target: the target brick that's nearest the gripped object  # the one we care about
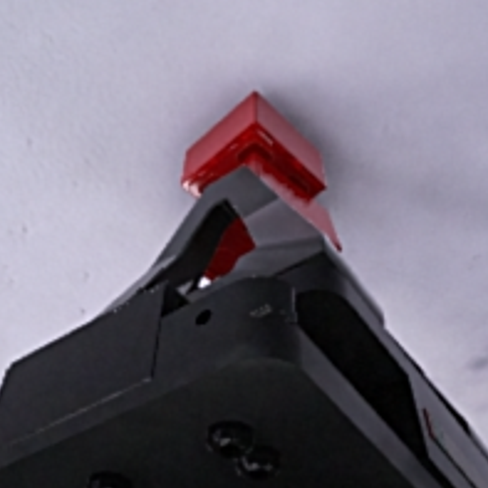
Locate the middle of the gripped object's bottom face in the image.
[256, 218]
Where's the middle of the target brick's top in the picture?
[253, 190]
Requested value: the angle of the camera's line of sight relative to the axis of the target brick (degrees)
34°
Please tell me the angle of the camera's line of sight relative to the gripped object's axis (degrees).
34°
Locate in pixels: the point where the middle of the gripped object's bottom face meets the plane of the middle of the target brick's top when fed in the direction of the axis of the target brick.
[255, 208]
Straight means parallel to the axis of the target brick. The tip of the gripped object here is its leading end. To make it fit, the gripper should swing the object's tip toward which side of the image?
Right
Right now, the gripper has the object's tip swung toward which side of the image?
Left
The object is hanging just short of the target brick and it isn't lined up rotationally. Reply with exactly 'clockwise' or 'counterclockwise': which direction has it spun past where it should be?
counterclockwise
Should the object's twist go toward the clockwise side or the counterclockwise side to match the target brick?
clockwise
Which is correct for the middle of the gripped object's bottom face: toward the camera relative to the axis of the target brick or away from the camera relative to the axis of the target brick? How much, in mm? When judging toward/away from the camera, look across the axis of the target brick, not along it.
away, 6.7 mm
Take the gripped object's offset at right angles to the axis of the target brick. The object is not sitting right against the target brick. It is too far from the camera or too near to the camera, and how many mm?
Too far from the camera, by 6.7 mm.
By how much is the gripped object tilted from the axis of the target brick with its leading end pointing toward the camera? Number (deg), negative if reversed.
-3
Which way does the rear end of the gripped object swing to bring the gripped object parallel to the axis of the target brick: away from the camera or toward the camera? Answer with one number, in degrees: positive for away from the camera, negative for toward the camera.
3
